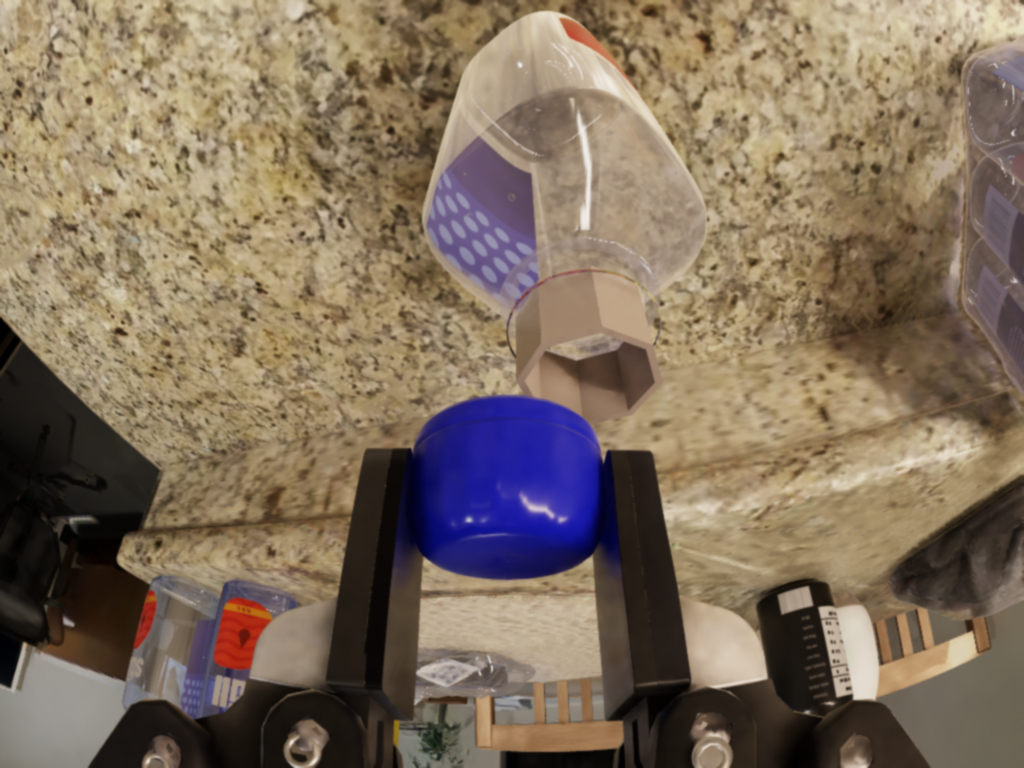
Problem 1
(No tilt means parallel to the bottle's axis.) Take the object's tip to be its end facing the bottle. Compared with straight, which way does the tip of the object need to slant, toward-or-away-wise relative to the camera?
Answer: Away from the camera

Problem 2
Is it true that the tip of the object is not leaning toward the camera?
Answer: No

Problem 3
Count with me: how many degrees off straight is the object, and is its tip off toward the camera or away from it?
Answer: 4.3 degrees, toward the camera.

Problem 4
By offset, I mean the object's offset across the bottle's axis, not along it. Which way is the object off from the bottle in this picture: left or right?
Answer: left

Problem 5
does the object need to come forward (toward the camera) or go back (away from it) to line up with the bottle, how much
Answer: forward, 3 mm

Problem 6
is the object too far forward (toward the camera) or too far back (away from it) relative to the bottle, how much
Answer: too far back, 3 mm
